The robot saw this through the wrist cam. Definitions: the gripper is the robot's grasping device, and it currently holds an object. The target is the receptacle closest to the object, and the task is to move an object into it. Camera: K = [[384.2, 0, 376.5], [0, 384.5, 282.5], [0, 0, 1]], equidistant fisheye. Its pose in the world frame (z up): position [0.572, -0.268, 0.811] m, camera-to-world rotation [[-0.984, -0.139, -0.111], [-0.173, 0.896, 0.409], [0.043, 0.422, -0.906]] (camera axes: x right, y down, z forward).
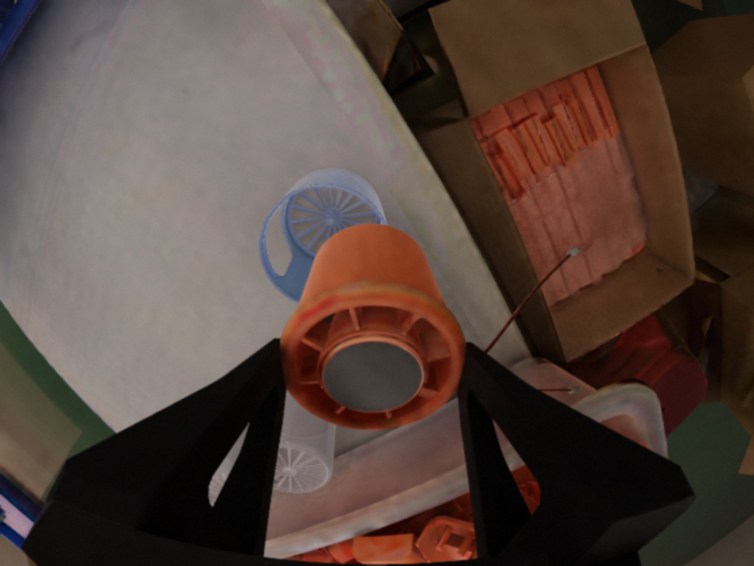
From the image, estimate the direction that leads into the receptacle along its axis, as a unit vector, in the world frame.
[0.00, 0.00, -1.00]
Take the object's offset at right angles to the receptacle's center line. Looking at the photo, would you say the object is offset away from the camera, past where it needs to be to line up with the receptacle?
Yes
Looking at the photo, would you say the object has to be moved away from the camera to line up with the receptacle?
No
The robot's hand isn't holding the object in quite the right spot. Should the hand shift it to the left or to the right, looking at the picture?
It should shift it to the left.
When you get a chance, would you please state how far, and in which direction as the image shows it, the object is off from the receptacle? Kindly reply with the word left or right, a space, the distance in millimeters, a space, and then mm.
right 20.0 mm
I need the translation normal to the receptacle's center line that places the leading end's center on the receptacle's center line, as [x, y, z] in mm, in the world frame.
[20.7, -7.6, 0.0]
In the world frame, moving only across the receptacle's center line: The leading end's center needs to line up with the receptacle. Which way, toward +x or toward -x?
+x
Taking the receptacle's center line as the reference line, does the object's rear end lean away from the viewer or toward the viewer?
away
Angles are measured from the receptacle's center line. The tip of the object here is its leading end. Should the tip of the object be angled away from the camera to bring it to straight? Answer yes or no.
yes
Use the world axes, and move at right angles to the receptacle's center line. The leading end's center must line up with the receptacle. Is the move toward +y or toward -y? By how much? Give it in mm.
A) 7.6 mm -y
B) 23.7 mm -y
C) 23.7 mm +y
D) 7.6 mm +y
A
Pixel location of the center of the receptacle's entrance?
(324, 250)
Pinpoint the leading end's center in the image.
(370, 278)
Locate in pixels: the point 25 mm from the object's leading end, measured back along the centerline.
(371, 312)
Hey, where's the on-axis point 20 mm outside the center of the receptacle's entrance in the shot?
(320, 269)
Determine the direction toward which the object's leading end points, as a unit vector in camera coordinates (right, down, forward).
[-0.02, -0.51, 0.86]
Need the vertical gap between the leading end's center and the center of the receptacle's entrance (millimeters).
4.4
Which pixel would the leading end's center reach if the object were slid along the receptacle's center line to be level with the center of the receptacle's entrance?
(370, 274)
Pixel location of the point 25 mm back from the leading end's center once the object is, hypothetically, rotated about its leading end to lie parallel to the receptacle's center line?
(372, 307)
